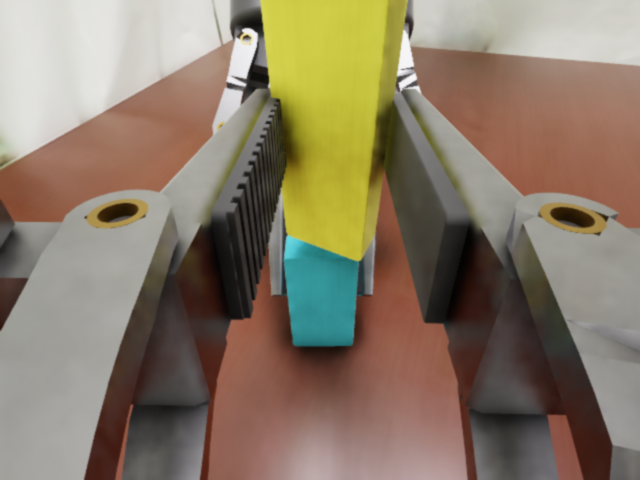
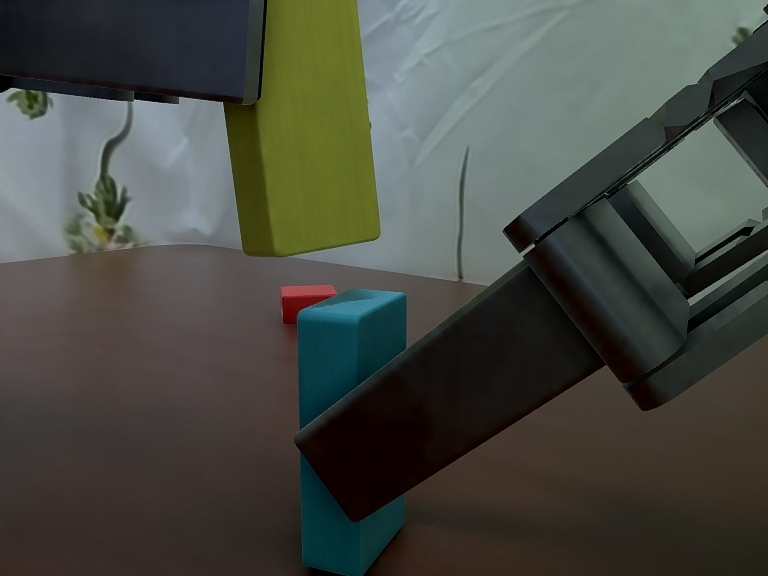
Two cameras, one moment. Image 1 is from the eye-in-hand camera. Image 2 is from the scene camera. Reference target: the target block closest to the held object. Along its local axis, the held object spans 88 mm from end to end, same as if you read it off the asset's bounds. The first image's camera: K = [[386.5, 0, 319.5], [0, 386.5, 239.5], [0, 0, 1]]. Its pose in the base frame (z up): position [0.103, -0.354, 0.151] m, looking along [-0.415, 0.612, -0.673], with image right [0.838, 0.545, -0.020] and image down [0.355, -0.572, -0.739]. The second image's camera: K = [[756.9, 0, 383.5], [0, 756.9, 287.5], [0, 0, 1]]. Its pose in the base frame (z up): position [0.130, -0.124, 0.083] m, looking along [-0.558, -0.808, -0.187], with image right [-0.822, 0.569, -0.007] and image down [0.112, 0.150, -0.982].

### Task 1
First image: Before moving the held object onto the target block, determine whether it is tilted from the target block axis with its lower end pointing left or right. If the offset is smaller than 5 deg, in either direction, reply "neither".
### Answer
neither

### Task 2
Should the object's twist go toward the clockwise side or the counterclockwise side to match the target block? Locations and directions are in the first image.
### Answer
counterclockwise

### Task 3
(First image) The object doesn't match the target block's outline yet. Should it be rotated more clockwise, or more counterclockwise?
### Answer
It should be rotated more counterclockwise.

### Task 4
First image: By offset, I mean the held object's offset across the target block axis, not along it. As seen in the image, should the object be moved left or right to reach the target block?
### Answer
Left

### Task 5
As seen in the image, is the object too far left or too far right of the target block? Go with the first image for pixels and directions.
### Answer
Too far right

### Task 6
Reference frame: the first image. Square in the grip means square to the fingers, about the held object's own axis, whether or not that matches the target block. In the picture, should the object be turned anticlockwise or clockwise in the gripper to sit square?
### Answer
anticlockwise

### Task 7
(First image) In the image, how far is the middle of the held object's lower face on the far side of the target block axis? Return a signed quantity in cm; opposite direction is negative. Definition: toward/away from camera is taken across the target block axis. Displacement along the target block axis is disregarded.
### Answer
-0.8

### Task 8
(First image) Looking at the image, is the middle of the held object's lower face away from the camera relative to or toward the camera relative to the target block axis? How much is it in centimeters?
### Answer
Toward, 0.8 cm

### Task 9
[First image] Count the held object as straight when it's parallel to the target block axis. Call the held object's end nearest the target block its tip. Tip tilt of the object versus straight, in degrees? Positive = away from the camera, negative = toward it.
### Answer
+6°

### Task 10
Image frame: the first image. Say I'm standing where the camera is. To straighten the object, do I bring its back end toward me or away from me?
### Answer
Away

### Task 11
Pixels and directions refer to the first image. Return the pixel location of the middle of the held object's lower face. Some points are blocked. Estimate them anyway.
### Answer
[330, 236]

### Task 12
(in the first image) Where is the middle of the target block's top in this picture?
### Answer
[321, 245]

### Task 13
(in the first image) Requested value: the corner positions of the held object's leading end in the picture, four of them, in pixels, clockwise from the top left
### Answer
[303, 212], [375, 237], [360, 263], [285, 235]

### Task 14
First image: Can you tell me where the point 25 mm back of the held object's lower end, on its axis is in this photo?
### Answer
[331, 180]

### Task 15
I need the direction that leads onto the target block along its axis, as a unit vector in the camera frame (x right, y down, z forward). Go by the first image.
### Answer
[0.02, 0.74, 0.67]

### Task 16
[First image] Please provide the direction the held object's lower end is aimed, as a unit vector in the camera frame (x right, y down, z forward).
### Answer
[0.01, 0.67, 0.74]

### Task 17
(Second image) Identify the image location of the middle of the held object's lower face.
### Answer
[314, 248]

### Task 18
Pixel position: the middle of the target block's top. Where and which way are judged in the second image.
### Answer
[355, 300]

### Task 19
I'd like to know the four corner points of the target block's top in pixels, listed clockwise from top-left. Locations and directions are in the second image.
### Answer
[295, 310], [351, 287], [408, 291], [359, 316]

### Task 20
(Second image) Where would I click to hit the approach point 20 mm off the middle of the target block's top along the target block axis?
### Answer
[353, 209]

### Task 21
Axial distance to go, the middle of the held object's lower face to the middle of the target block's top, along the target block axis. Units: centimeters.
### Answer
1.2 cm

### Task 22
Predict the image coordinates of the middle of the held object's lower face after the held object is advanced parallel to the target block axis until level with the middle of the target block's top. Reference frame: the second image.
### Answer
[315, 300]

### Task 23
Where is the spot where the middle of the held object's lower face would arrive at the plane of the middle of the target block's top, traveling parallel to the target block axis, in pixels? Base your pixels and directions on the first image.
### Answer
[330, 259]

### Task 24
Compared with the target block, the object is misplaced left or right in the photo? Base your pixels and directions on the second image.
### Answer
Left

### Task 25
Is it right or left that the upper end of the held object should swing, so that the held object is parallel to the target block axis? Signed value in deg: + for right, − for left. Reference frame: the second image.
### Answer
5

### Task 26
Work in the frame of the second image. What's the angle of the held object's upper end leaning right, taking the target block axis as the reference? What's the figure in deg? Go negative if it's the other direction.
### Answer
-5
